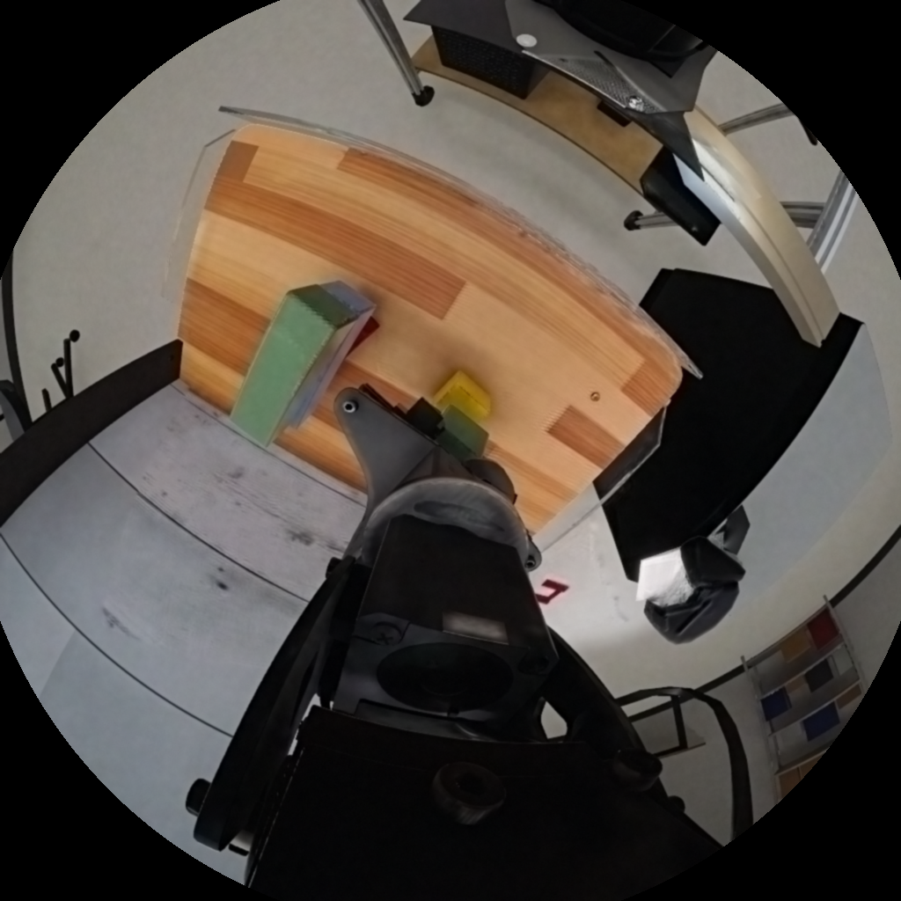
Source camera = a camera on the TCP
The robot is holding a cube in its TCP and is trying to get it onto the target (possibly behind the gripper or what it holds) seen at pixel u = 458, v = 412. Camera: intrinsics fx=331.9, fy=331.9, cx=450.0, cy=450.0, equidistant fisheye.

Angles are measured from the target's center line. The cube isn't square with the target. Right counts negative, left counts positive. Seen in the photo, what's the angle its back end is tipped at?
9°
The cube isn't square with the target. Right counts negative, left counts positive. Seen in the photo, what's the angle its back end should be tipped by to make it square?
-9°
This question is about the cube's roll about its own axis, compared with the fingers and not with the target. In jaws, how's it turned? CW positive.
-5°
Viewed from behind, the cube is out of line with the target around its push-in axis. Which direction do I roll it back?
Clockwise
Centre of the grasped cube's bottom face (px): (455, 435)
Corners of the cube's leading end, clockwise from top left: (450, 401), (490, 433), (459, 465), (421, 436)
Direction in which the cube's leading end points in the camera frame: [0.24, -0.49, 0.84]
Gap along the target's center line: 0.0294 m
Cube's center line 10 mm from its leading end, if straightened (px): (453, 444)
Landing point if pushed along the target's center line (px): (459, 412)
